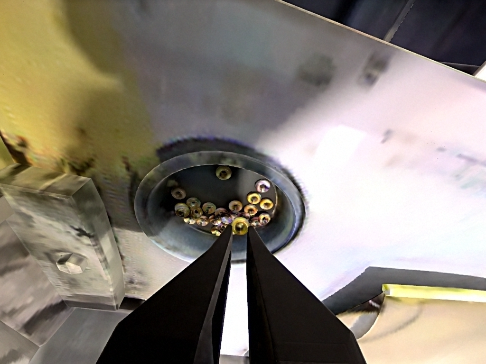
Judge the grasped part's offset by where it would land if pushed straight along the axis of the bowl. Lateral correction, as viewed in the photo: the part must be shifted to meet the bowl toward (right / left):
Left

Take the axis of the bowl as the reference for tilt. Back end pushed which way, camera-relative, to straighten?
Away from the camera.

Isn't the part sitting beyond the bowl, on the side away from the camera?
No

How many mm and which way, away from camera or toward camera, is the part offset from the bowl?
18 mm toward the camera.

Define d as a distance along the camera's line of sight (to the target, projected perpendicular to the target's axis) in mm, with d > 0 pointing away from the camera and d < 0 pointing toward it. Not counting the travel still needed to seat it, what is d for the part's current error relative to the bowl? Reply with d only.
-18
